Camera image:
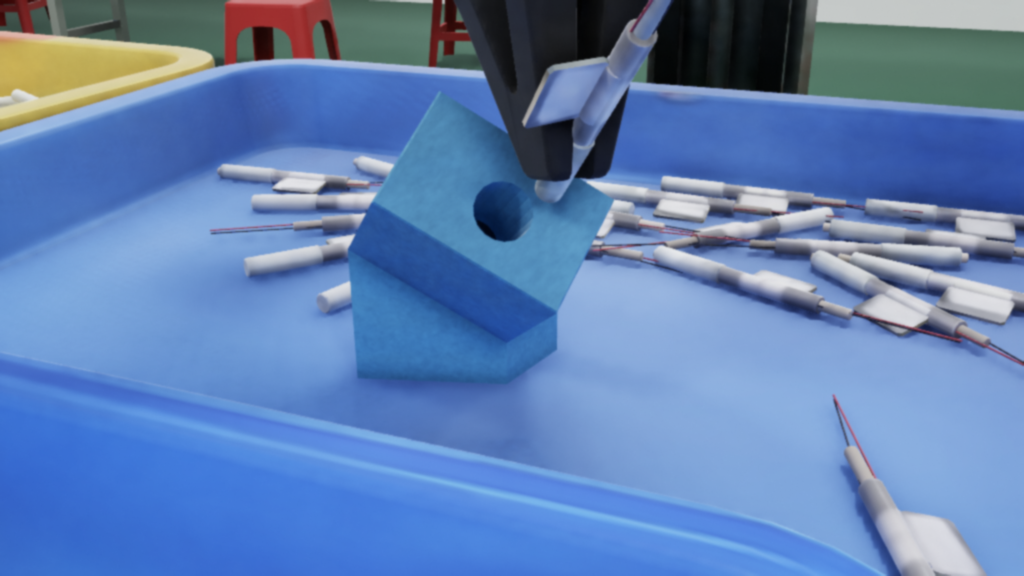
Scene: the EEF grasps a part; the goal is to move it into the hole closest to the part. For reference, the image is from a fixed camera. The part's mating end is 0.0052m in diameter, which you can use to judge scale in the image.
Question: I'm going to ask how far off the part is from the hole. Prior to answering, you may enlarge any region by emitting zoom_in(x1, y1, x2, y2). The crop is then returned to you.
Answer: zoom_in(410, 40, 670, 300)
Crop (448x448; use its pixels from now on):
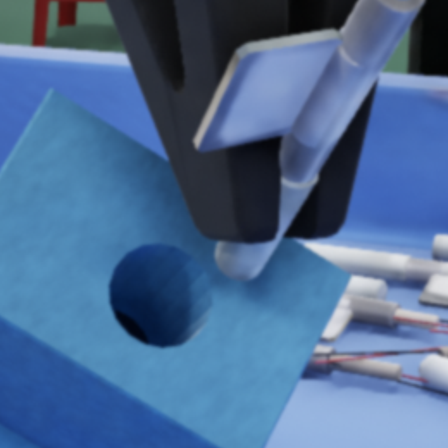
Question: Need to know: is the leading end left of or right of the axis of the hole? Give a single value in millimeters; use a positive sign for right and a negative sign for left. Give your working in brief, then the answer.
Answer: Leading end at x=238, y=259, hole at x=161, y=295
Gap along the axis ≈ 3.3 mm
Pushed straight in, it lands at x=228, y=268
Its miss has a component of 67.8 px right
Scale that way ≈ 9.26 px/mm
Offset = 67.8 / 9.26 = 7.3 mm
=> 7.3
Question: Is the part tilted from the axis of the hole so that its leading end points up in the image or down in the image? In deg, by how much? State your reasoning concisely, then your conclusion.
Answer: Leading end at x=238, y=259
30 mm back along its center line: x=327, y=108
If it were straight, that would be at x=348, y=152
The difference has a component of 43.0 px up in the image
At about 10.82 px/mm, that's 43.0 / 10.82 = 4.0 mm
Its tail end leans asin(4.0 / 30) = 8° that way, so its leading end points down in the image
=> 8° down
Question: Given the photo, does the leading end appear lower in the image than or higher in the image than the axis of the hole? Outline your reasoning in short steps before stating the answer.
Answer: Leading end at x=238, y=259, hole at x=161, y=295
Gap along the axis ≈ 3.3 mm
Pushed straight in, it lands at x=228, y=268
Its miss has a component of 32.6 px up in the image
Scale that way ≈ 9.22 px/mm
Offset = 32.6 / 9.22 = 3.5 mm
=> higher
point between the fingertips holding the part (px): x=270, y=240
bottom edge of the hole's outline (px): x=161, y=347
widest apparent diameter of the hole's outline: 107 px
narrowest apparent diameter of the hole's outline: 99 px
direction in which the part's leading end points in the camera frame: [-0.22, 0.35, 0.91]
